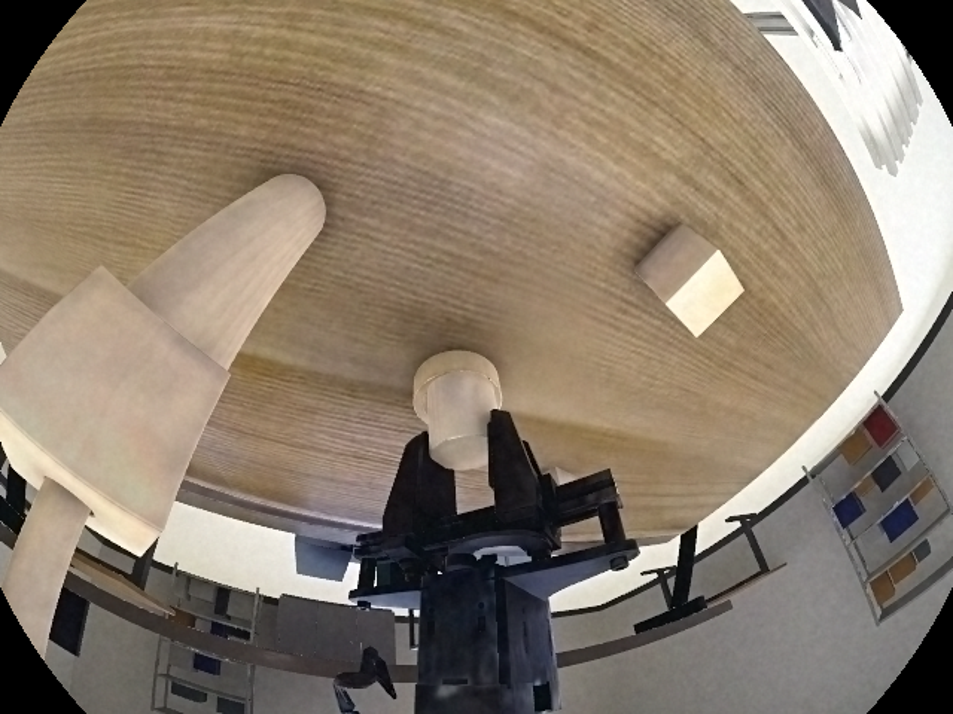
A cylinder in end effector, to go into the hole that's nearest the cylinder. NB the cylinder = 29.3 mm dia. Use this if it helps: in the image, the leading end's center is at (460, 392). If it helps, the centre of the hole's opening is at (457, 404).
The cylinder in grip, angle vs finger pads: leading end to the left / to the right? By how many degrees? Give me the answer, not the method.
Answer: 0°
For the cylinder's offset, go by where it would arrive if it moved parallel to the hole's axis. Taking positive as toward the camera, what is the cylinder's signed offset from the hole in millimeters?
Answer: +11.1 mm
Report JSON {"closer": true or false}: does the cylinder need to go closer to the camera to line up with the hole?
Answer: {"closer": false}
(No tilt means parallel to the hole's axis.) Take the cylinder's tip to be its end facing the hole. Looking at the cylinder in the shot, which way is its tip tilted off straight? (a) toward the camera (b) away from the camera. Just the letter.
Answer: a
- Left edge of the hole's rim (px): (422, 407)
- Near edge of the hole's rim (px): (455, 378)
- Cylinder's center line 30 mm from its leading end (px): (467, 452)
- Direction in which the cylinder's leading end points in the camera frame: [-0.11, -0.73, 0.67]
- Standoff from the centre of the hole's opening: 3.2 mm
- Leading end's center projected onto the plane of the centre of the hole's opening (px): (459, 387)
